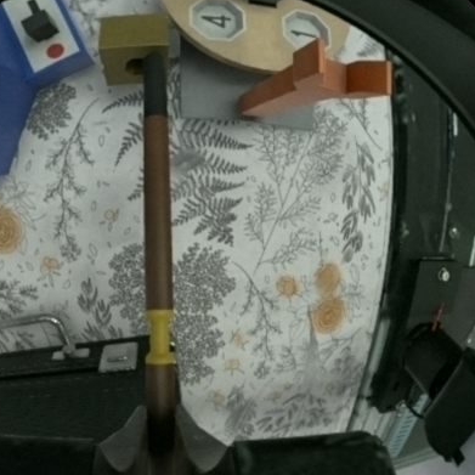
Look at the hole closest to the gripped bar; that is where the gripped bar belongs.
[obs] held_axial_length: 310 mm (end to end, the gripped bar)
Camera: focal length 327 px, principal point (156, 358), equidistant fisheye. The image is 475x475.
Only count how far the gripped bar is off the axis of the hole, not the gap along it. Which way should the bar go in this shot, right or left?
It should go left.
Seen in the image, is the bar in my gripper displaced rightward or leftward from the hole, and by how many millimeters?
Rightward, 8.9 mm
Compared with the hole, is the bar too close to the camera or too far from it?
Too close
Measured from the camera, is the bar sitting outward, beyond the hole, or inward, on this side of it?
Inward
